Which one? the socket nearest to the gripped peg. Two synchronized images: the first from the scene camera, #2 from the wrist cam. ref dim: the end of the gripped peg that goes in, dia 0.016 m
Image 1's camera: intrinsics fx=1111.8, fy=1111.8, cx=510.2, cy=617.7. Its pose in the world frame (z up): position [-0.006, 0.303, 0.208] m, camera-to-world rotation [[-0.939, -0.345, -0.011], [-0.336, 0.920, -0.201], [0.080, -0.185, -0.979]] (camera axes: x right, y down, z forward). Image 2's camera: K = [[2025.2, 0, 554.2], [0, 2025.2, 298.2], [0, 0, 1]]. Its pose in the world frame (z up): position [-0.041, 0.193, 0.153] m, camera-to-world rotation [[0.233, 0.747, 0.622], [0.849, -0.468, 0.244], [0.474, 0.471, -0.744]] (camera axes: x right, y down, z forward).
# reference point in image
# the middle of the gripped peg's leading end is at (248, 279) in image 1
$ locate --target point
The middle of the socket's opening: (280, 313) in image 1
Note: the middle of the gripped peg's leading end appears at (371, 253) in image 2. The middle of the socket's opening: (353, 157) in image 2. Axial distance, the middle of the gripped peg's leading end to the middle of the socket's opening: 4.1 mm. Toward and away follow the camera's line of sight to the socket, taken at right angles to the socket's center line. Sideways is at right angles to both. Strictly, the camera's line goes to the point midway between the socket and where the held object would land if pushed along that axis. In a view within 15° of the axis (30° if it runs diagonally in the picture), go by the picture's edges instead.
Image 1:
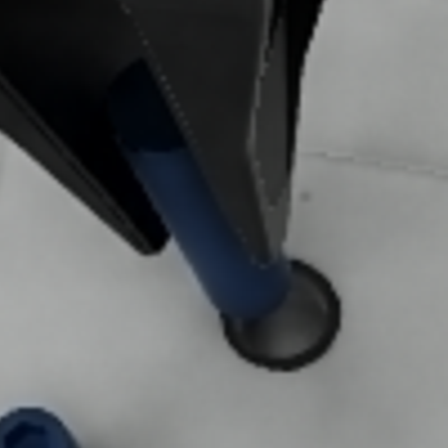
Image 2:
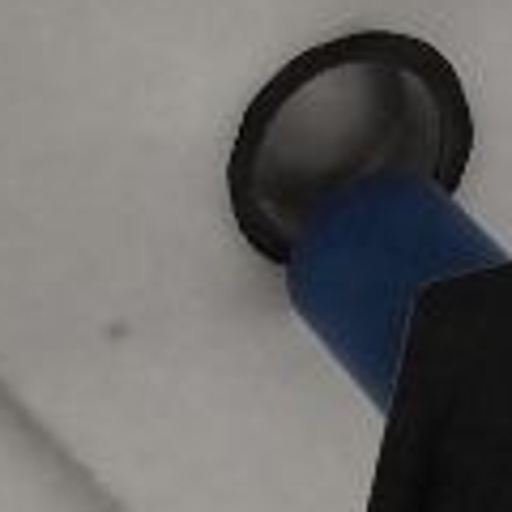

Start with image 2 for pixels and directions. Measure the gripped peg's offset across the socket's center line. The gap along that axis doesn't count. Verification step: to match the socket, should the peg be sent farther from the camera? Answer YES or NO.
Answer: NO
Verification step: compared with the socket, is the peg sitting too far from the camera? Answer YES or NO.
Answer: YES
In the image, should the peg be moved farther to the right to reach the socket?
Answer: Yes
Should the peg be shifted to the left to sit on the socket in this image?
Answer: No
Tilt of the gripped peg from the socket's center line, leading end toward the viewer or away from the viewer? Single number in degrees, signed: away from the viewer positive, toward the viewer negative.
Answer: -4
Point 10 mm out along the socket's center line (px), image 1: (273, 287)
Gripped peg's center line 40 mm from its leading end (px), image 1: (185, 147)
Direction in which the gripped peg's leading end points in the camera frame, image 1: [-0.01, 0.18, 0.98]
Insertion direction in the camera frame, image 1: [-0.08, 0.19, 0.98]
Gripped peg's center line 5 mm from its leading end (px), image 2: (399, 283)
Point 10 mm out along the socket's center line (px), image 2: (403, 210)
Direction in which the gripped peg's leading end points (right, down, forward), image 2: [-0.52, -0.50, 0.69]
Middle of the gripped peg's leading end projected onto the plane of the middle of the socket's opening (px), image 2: (352, 231)
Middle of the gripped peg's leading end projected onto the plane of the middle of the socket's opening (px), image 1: (251, 290)
